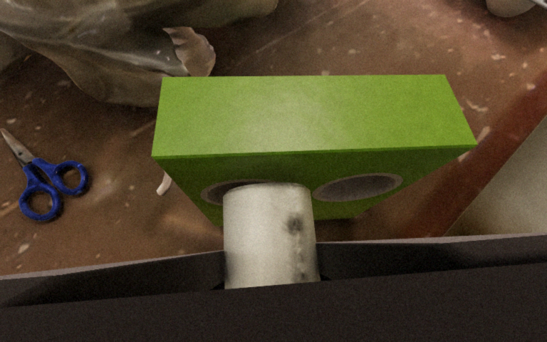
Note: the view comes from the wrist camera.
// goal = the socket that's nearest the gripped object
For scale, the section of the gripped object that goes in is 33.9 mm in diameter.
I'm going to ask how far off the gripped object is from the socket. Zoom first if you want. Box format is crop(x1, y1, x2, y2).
crop(110, 112, 340, 342)
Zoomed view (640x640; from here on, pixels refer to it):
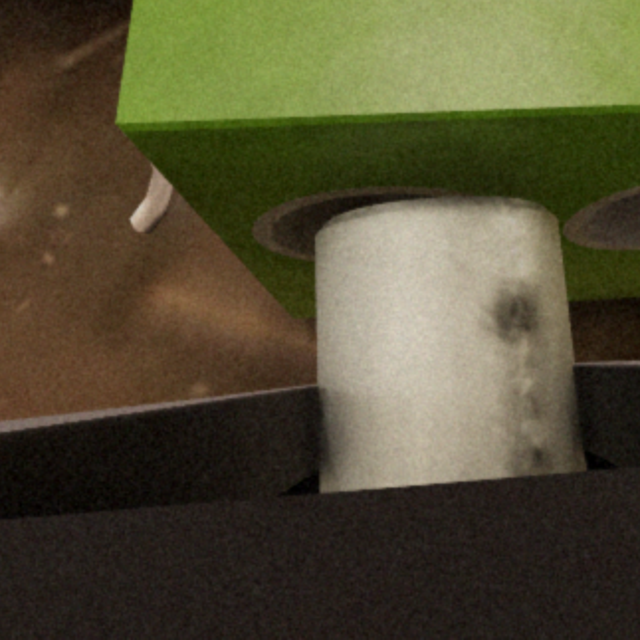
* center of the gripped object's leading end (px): (436, 221)
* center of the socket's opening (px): (382, 232)
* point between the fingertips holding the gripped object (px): (451, 418)
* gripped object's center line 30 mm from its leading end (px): (452, 447)
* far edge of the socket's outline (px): (387, 260)
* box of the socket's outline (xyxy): [271, 193, 489, 260]
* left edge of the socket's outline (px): (273, 238)
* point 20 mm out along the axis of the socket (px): (386, 359)
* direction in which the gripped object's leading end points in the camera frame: [-0.07, -0.96, 0.26]
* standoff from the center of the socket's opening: 3.1 mm
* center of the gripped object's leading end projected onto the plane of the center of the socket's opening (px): (435, 200)
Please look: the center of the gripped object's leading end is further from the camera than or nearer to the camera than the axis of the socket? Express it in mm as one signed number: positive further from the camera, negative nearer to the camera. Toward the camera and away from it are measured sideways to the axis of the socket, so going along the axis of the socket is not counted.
-13.6
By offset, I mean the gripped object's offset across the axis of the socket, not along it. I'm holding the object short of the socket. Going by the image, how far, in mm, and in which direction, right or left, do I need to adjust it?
8.2 mm, left
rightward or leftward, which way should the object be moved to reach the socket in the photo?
leftward
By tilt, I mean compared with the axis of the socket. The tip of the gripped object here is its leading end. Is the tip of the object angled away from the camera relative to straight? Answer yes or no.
no
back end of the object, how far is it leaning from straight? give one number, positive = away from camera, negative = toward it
+7.7°
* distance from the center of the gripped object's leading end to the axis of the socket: 15.9 mm
